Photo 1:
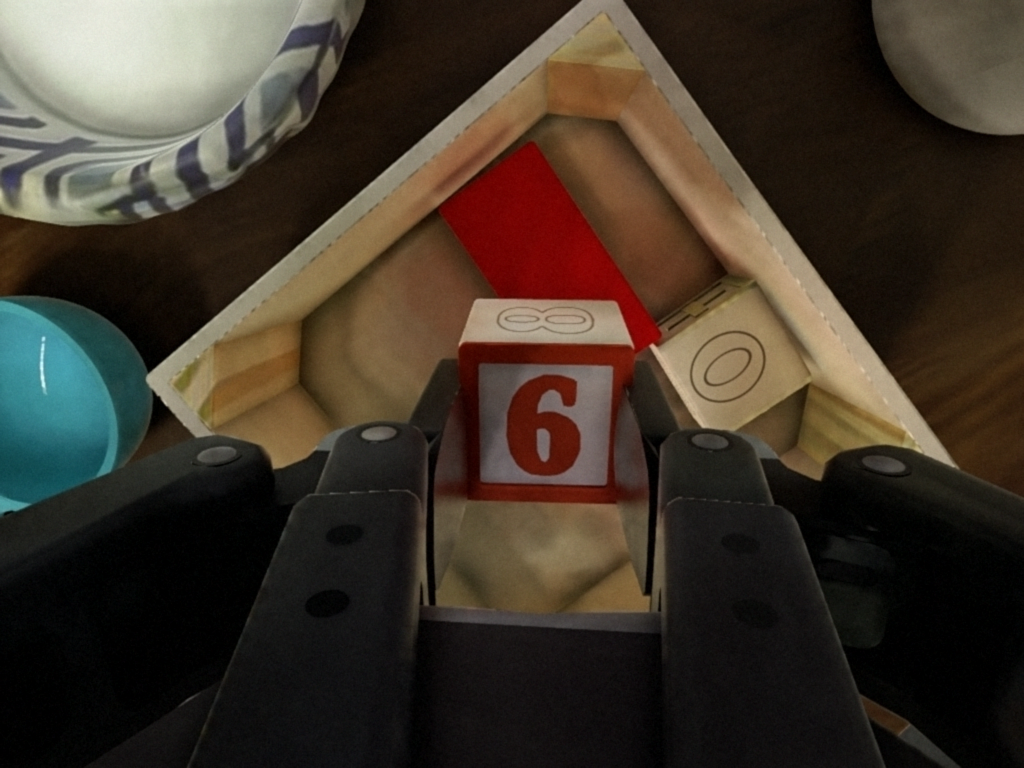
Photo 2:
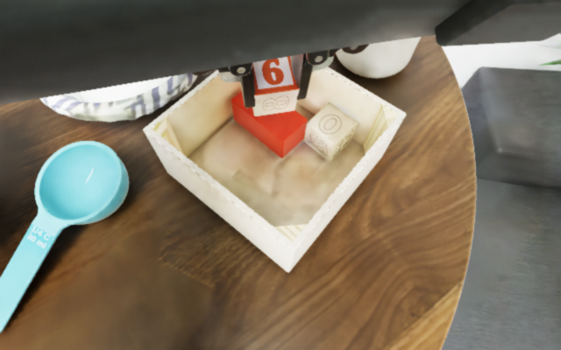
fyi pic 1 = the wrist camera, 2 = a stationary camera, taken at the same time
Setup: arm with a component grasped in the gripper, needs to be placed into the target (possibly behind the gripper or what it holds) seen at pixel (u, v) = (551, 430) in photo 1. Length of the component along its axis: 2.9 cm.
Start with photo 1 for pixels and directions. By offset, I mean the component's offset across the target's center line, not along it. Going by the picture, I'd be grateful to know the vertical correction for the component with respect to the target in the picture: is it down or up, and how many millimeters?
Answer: Down, 15.9 mm

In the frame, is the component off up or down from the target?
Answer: up

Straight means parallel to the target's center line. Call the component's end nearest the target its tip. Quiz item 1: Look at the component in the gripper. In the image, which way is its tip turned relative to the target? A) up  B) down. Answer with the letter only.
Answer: A

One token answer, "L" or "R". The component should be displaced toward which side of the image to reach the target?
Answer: R

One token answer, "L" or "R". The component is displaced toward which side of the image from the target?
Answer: L
